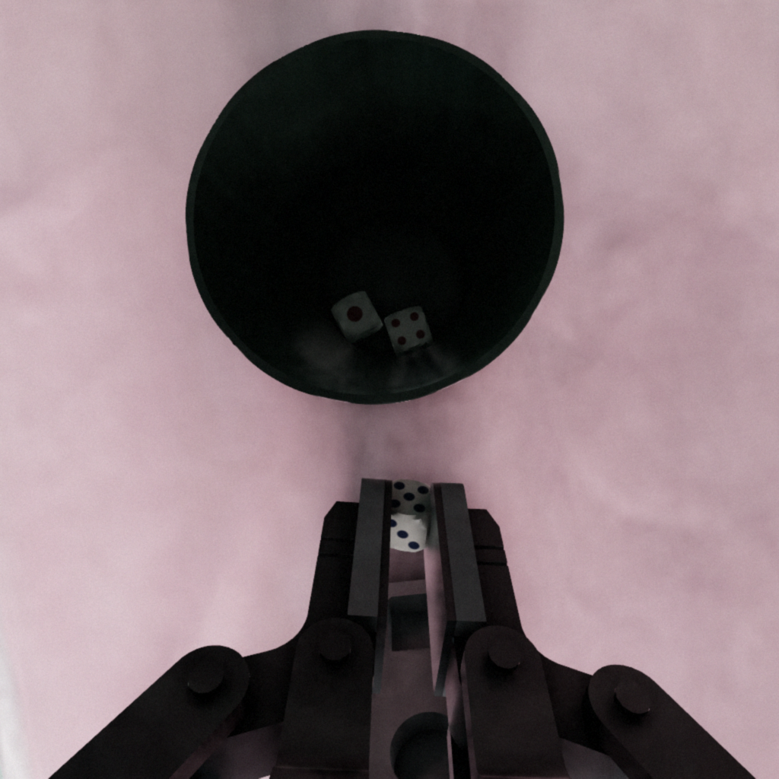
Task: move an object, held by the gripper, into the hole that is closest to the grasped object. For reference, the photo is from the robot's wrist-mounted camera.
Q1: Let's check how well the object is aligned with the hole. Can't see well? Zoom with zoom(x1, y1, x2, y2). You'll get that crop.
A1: zoom(300, 450, 580, 730)
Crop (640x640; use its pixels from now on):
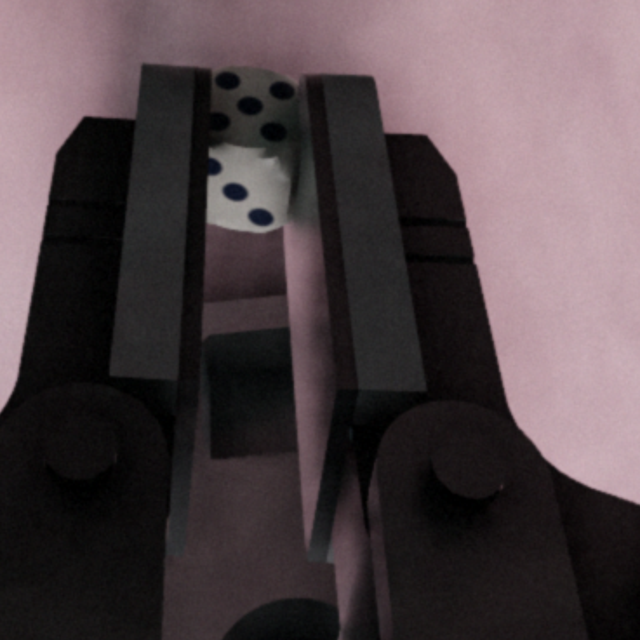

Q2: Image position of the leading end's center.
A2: (241, 188)

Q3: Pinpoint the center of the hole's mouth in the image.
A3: (275, 387)

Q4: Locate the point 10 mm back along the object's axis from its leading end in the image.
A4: (248, 117)

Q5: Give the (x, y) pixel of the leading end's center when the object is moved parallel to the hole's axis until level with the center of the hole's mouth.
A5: (276, 401)

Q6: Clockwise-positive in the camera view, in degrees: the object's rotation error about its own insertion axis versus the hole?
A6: 11.9°

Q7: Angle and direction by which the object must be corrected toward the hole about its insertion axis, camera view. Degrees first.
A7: 11.9° counterclockwise

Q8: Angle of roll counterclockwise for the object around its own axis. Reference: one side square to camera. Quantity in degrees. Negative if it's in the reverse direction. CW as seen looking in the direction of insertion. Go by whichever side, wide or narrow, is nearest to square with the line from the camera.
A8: -5.0

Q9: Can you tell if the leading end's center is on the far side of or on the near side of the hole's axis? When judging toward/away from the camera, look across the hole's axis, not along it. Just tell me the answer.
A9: near side

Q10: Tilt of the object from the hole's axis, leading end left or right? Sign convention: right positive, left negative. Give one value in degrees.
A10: -10.7

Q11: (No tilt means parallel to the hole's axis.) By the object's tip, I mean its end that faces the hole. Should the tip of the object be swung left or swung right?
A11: It should be swung right.

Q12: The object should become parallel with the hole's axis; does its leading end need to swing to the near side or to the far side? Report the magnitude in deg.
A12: near side, 5.4 degrees

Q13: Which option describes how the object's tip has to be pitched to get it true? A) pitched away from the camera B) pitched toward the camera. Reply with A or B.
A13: B

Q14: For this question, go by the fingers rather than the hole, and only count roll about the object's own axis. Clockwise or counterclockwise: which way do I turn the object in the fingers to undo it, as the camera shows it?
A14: counterclockwise

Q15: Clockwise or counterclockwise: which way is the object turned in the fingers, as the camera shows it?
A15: clockwise
